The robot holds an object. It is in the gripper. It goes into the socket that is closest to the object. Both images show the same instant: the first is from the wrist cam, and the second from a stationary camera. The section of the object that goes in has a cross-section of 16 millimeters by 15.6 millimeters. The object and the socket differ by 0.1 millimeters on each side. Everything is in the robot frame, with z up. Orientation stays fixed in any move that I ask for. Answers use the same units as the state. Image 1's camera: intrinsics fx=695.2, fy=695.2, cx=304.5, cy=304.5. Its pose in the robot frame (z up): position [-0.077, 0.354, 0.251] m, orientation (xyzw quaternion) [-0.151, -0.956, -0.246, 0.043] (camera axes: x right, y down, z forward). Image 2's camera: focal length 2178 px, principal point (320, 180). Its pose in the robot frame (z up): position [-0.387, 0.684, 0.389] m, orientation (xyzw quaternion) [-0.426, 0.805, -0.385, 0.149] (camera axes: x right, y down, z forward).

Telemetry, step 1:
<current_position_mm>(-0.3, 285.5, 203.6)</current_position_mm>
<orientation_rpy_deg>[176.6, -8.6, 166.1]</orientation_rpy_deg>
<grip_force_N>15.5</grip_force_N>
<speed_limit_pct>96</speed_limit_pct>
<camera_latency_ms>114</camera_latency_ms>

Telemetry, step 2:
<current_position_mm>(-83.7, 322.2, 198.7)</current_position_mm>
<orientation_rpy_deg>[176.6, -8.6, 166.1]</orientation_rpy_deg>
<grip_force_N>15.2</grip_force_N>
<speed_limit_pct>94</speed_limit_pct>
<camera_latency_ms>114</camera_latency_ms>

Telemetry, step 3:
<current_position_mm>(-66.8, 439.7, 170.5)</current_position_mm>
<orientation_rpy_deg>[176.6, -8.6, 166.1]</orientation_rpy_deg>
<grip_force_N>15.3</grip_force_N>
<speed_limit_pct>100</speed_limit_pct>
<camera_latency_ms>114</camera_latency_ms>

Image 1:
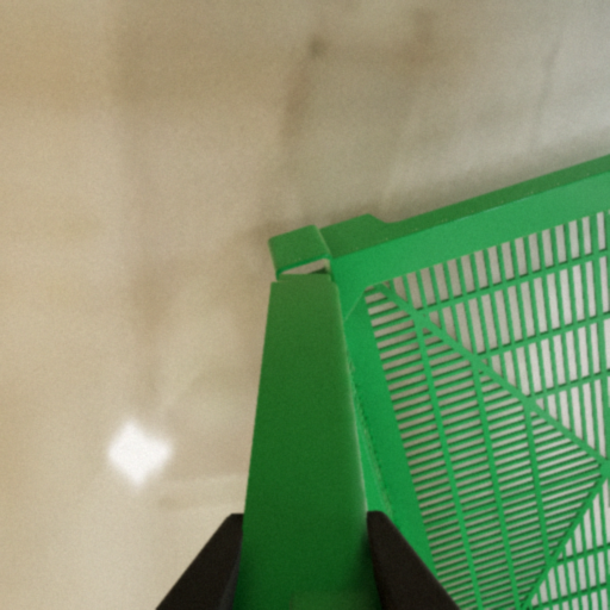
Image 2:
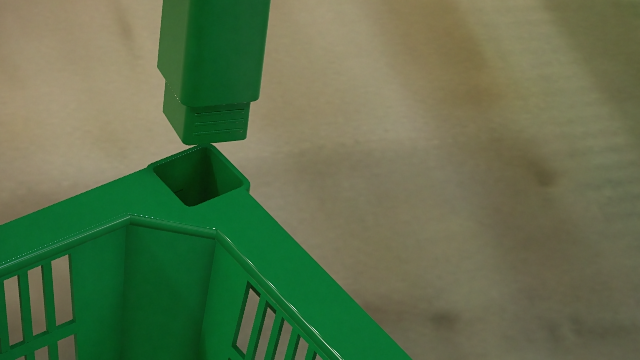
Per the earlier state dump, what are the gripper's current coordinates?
(-66.8, 439.7, 170.5)
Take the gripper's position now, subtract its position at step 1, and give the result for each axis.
(-66.5, 154.2, -33.1)
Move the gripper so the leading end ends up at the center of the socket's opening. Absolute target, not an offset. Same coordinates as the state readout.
(-69.6, 442.8, 158.8)
